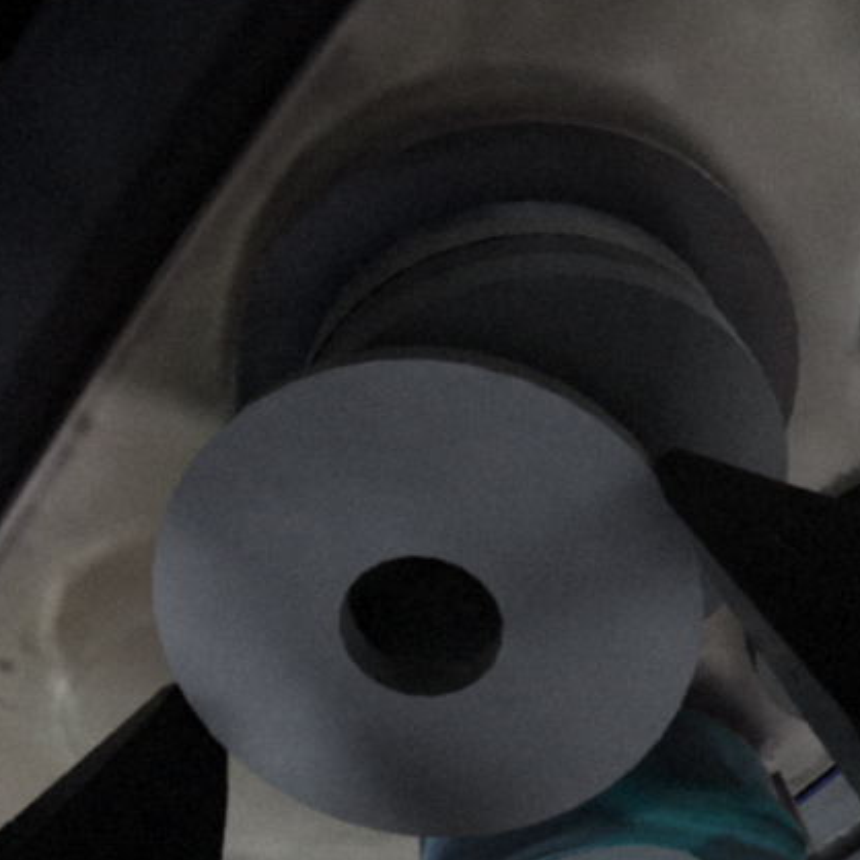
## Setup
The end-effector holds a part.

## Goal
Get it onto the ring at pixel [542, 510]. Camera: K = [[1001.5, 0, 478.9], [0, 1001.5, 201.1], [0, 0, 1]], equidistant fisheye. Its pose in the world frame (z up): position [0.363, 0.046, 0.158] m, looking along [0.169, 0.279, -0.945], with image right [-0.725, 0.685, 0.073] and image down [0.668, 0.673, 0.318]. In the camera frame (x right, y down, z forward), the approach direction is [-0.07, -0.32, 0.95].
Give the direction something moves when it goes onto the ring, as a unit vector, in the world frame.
[0.00, 0.00, -1.00]

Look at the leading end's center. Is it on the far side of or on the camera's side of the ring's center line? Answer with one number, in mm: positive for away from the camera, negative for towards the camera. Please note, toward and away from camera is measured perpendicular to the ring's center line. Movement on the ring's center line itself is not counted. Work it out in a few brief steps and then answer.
Leading end at (426, 603), ring at (542, 510)
Gap along the axis ≈ 10.3 mm
Pushed straight on, it lands at (424, 557)
Its miss has a component of 31.8 px away from the camera
Scale that way ≈ 5.35 px/mm
Offset = 31.8 / 5.35 = 5.9 mm
=> +5.9

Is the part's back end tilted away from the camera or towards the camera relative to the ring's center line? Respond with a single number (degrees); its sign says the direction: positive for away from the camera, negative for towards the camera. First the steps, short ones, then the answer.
Leading end at (426, 603)
10 mm back along its center line: (418, 637)
If it were straight, that would be at (428, 652)
The difference has a component of 13.6 px towards the camera
At about 5.43 px/mm, that's 13.6 / 5.43 = 2.5 mm
Its back end leans asin(2.5 / 10) = 14° that way, so its leading end points away from the camera
=> -14

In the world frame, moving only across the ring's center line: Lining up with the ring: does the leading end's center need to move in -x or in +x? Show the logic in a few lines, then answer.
Move right ≈ 17.9 mm, along [-0.79, 0.61, 0.00]
Move away from the camera ≈ -5.9 mm, along [0.61, 0.79, 0.00]
x: 17.9 × -0.79 + -5.9 × 0.61 = -17.7 mm
=> -x

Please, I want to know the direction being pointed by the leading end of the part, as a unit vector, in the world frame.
[0.07, 0.26, -0.96]
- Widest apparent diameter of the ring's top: 506 px
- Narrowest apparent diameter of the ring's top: 406 px
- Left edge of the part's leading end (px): (176, 610)
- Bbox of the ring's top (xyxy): [283, 275, 788, 687]
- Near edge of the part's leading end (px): (397, 345)
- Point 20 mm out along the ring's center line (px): (562, 601)
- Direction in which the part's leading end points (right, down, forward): [0.05, -0.08, 1.00]
